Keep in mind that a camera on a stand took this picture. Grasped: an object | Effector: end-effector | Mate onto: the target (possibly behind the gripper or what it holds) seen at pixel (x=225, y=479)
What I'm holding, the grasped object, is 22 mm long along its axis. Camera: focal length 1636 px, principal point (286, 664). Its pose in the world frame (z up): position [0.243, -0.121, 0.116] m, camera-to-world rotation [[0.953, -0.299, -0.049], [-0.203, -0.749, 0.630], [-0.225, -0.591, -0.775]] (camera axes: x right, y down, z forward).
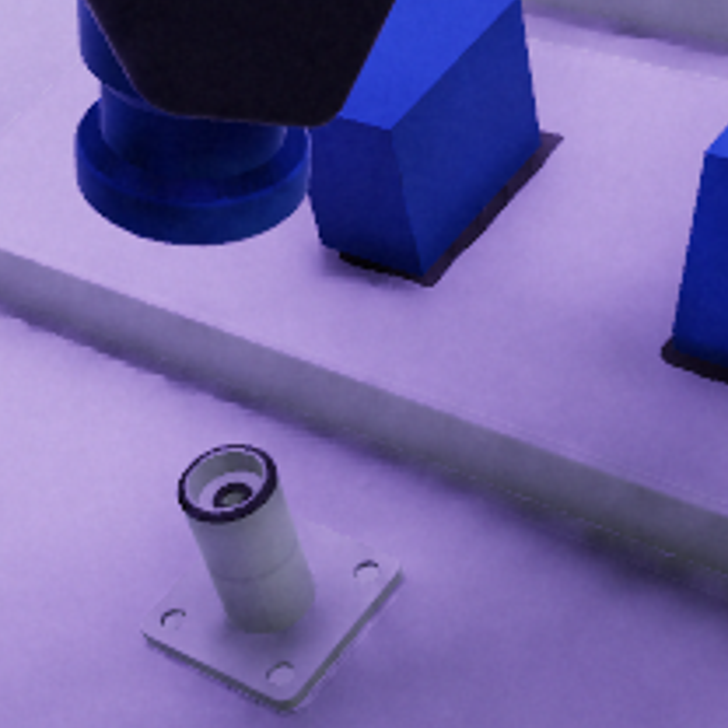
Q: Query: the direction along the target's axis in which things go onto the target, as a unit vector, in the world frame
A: [0.00, 0.00, -1.00]
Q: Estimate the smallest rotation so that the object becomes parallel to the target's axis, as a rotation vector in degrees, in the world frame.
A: [0, -16, 0]
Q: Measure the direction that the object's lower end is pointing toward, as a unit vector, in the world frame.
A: [-0.28, 0.01, -0.96]
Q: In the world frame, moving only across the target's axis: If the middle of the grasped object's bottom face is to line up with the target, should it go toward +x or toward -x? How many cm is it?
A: -x, 0.5 cm
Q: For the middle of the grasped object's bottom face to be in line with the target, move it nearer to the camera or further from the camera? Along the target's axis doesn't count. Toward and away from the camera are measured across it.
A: further
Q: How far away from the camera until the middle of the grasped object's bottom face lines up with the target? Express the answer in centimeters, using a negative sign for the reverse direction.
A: 0.6
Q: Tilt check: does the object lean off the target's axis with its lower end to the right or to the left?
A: left
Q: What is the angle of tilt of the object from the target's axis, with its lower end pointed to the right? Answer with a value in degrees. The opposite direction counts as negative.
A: -16
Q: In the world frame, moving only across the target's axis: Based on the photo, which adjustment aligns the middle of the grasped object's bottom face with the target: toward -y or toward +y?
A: +y
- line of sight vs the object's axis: 57°
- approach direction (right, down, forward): [0.22, 0.59, 0.77]
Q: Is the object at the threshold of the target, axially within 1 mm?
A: no
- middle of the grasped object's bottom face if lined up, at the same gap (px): (105, 157)
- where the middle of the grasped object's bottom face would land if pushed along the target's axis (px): (300, 508)
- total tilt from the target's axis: 16°
